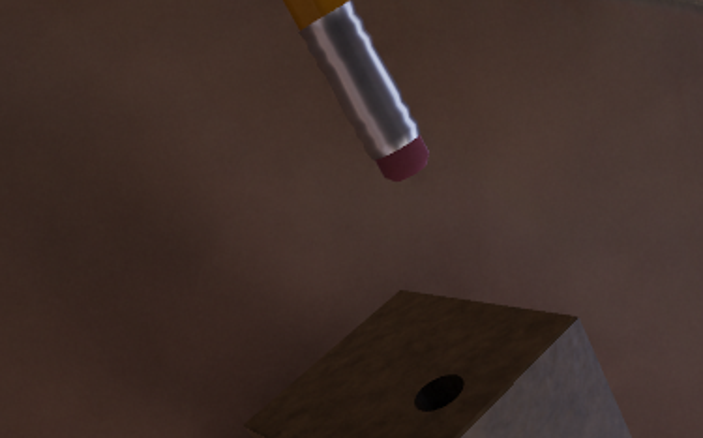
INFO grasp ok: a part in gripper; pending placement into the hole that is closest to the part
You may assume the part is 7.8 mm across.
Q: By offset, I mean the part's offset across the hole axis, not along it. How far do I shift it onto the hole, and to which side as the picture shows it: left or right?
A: 11.3 mm to the left

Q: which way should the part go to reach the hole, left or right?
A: left

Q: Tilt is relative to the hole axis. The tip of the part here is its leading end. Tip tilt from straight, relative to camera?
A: 6° toward the camera.

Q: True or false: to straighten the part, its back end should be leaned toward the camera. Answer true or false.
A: true

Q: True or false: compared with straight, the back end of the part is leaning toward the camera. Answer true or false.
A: false
